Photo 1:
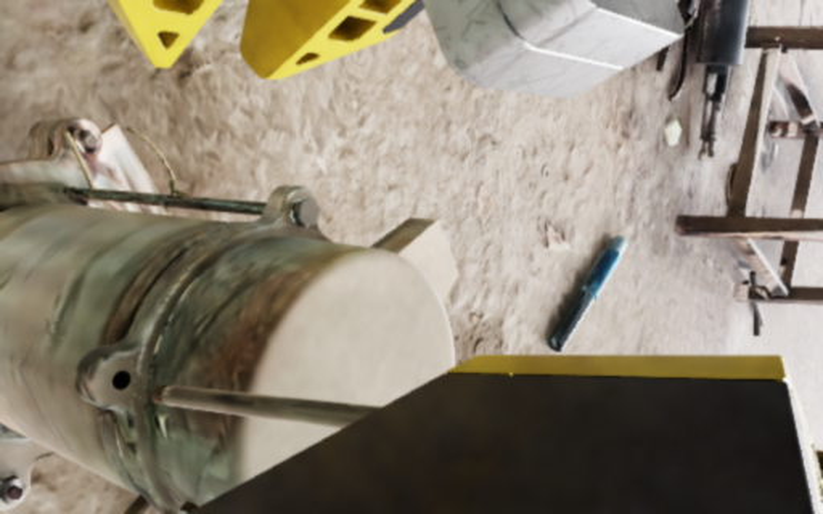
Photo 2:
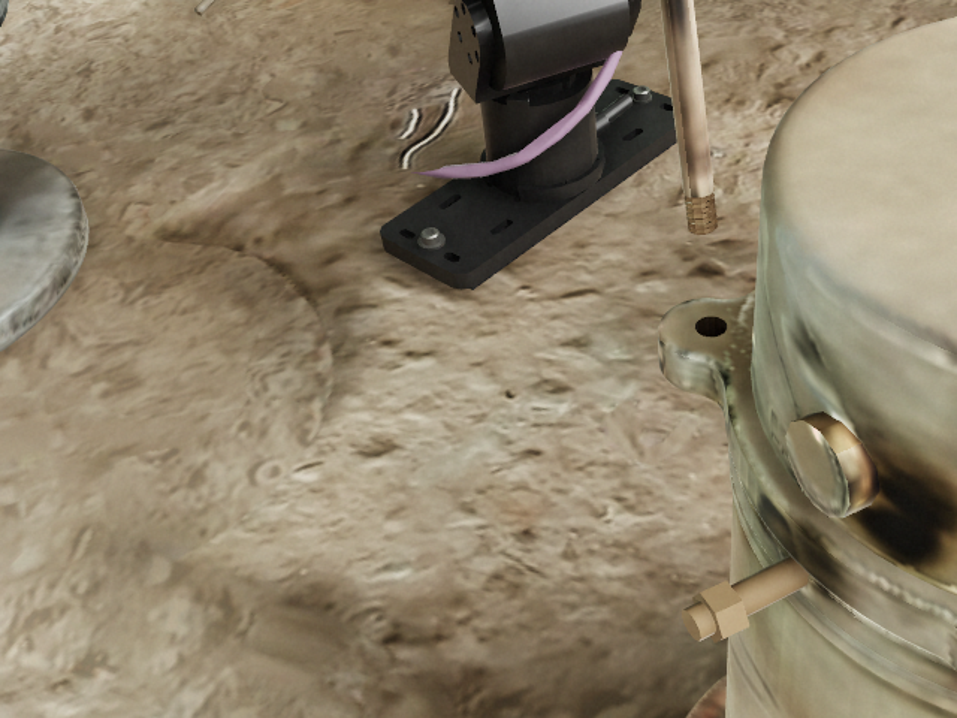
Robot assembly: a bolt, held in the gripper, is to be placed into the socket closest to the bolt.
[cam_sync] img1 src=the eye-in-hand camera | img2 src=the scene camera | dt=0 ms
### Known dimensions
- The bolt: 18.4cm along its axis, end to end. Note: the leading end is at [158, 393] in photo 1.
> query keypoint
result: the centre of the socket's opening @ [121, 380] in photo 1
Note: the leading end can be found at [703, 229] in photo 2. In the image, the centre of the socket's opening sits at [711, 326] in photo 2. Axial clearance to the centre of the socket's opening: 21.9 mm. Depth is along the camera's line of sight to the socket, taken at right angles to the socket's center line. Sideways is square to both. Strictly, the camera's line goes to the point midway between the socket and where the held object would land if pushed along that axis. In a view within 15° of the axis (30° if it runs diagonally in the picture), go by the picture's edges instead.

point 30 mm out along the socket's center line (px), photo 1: [180, 401]
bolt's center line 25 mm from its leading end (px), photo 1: [202, 399]
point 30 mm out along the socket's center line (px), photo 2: [712, 193]
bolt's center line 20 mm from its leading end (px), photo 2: [690, 122]
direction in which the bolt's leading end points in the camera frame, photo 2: [0.20, 0.84, 0.50]
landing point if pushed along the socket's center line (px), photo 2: [702, 324]
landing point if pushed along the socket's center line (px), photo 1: [116, 378]
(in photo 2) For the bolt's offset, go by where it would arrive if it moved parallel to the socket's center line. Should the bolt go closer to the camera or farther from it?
Closer
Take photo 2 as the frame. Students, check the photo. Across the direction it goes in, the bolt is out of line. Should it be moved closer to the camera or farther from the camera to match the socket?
Closer
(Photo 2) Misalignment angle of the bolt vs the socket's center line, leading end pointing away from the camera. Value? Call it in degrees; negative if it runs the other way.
-10
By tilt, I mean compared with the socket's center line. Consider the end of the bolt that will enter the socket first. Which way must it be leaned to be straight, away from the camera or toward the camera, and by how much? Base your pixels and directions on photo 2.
Away from the camera, 10°
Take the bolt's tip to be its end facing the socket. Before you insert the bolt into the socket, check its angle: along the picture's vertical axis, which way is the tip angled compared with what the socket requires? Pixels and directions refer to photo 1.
Down
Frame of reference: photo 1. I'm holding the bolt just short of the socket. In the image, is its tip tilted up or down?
Down
